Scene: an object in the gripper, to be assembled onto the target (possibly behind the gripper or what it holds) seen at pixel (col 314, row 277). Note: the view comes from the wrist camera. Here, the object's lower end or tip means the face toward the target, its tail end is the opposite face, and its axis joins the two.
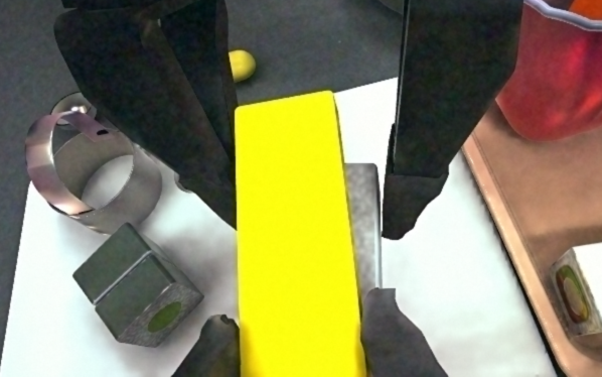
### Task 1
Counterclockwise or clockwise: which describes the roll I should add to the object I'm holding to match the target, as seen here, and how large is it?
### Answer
Clockwise, 9°.
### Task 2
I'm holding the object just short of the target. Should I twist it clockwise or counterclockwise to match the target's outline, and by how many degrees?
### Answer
Clockwise, 9 degrees.
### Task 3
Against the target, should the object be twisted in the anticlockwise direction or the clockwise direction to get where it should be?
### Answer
clockwise
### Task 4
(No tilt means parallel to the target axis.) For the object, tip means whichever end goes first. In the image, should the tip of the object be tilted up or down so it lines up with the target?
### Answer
down
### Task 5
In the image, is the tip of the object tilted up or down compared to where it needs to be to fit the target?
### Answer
up
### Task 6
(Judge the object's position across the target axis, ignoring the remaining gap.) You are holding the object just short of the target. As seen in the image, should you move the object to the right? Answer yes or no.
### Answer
No
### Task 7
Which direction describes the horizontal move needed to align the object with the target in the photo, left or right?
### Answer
Left
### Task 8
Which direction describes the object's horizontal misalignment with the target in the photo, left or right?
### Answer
Right
